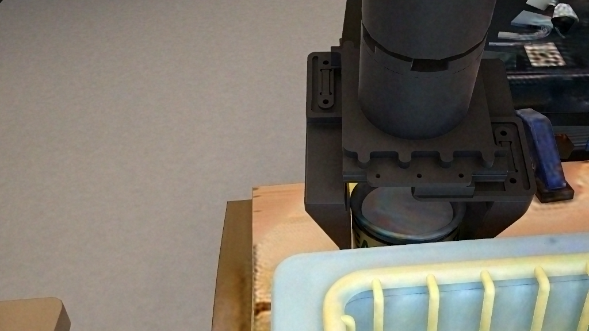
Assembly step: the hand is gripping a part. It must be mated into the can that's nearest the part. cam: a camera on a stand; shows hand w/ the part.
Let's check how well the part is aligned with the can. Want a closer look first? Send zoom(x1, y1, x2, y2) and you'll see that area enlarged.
zoom(270, 101, 500, 331)
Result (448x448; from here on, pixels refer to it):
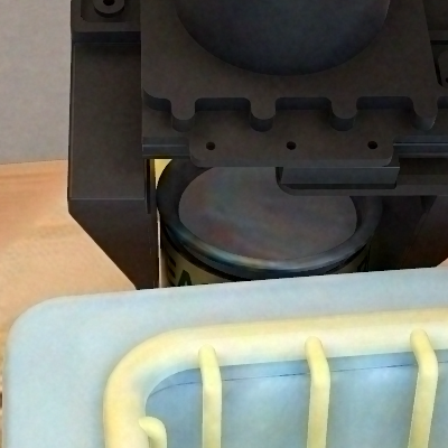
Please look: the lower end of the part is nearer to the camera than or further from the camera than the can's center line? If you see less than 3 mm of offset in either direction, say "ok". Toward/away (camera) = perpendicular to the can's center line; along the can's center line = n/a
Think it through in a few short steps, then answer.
Lower end at [266, 215], can at [264, 213]
Gap along the axis ≈ 2.5 mm
Pushed straight in, it lands at [266, 222]
Its miss has a component of 8.8 px nearer to the camera
Scale that way ≈ 2.09 px/mm
Offset = 8.8 / 2.09 = 4.2 mm
Answer: Nearer
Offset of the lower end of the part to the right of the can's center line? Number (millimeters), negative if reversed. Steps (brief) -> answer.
Lower end at [266, 215], can at [264, 213]
Gap along the axis ≈ 2.5 mm
Pushed straight in, it lands at [266, 222]
Its miss has a component of 1.9 px to the right
Scale that way ≈ 3.31 px/mm
Offset = 1.9 / 3.31 = 0.6 mm
Answer: 0.6
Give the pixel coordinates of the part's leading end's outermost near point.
[264, 281]
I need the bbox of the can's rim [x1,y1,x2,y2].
[164, 153, 367, 281]
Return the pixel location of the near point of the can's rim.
[262, 282]
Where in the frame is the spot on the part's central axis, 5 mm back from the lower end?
[267, 203]
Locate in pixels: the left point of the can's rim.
[163, 208]
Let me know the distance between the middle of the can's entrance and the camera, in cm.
38.5 cm
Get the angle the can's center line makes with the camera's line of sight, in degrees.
50 degrees
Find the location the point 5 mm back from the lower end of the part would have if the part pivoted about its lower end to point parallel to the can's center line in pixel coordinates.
[267, 203]
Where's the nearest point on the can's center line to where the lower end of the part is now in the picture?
[265, 207]
